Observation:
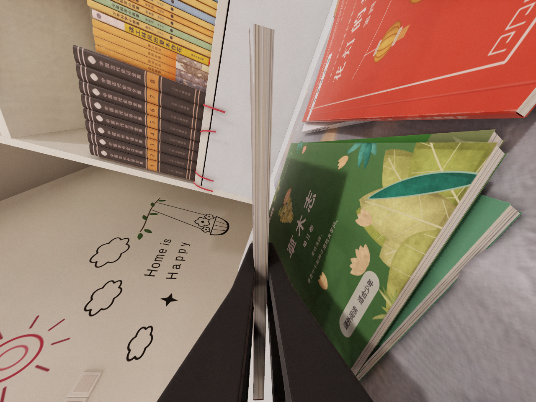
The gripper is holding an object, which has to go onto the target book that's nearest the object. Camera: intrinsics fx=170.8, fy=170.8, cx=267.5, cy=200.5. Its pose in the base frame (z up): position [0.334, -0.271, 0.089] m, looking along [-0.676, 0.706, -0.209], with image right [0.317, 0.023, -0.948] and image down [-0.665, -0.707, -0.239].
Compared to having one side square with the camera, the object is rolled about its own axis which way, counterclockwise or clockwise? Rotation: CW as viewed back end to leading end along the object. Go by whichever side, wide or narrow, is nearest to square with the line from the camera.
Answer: clockwise

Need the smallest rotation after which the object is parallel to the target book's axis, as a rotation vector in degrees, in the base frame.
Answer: [-3, 16, 0]

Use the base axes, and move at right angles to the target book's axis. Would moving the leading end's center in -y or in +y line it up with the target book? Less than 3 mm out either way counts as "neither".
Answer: -y

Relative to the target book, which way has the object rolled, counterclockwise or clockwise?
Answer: counterclockwise

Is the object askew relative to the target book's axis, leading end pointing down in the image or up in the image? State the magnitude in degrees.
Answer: 13° up

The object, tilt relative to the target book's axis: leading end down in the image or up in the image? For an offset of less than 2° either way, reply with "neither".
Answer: up

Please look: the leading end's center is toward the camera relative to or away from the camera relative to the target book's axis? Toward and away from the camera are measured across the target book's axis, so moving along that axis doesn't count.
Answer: away

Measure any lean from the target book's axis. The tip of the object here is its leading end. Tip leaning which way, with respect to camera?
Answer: Toward the camera.

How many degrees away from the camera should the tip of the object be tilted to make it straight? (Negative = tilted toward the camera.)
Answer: 10°

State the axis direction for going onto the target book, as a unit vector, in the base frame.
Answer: [0.00, 0.00, -1.00]

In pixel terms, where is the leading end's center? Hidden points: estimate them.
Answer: [262, 201]

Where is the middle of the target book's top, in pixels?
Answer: [292, 224]

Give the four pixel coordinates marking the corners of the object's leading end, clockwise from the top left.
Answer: [274, 27], [263, 400], [260, 231], [262, 135]

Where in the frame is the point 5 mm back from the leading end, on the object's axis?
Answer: [258, 201]

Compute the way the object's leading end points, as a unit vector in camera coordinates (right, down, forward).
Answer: [1.00, 0.01, 0.05]

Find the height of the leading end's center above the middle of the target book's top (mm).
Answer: 34.2

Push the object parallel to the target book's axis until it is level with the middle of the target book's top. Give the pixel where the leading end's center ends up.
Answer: [291, 208]

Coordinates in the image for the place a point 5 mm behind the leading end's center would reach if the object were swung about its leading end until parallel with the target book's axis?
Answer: [258, 200]
